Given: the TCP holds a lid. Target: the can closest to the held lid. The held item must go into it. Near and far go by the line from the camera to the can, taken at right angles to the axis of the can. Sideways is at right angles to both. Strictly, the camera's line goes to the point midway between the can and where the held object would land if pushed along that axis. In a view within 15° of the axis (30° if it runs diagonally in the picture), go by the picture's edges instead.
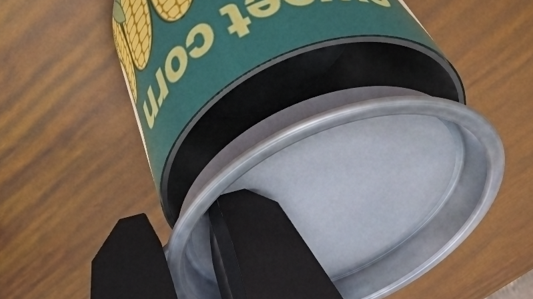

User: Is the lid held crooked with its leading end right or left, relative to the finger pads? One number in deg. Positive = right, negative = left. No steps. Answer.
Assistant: 0

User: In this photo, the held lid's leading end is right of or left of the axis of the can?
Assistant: left

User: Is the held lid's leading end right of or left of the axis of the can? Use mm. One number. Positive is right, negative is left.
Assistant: -1.9

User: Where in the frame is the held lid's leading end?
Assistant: (324, 201)

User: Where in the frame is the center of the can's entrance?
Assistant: (317, 165)

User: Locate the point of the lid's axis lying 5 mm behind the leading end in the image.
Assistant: (333, 220)

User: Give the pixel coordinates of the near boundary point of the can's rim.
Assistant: (268, 63)

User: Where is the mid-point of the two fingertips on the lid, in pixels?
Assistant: (183, 239)

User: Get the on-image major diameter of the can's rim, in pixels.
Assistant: 309 px

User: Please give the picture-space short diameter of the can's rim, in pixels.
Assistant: 189 px

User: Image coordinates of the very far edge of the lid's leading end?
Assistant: (356, 265)

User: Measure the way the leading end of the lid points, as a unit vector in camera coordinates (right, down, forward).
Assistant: [-0.30, -0.73, 0.61]

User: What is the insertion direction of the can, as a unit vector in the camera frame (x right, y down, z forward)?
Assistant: [-0.30, -0.72, 0.62]

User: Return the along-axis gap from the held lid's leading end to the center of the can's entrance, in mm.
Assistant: 8.4 mm

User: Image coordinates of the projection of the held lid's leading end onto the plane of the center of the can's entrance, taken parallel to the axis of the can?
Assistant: (309, 170)

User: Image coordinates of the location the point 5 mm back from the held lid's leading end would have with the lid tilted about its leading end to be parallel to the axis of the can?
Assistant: (333, 220)
